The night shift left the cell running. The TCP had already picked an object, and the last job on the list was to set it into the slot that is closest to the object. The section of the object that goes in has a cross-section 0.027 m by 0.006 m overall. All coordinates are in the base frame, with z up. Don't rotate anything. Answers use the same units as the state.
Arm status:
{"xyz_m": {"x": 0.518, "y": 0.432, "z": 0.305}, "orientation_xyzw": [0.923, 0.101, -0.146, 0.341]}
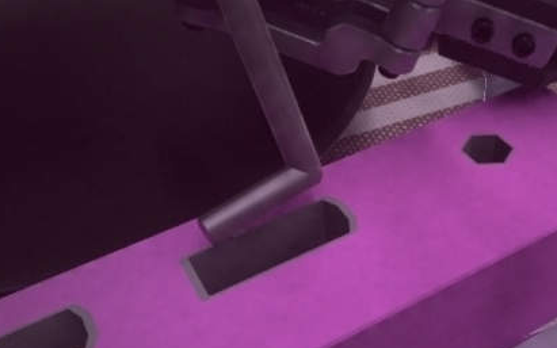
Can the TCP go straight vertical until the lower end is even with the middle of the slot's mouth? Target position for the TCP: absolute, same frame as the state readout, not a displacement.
{"x": 0.518, "y": 0.432, "z": 0.300}
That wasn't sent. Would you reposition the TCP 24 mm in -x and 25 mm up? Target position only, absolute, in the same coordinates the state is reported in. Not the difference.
{"x": 0.494, "y": 0.432, "z": 0.330}
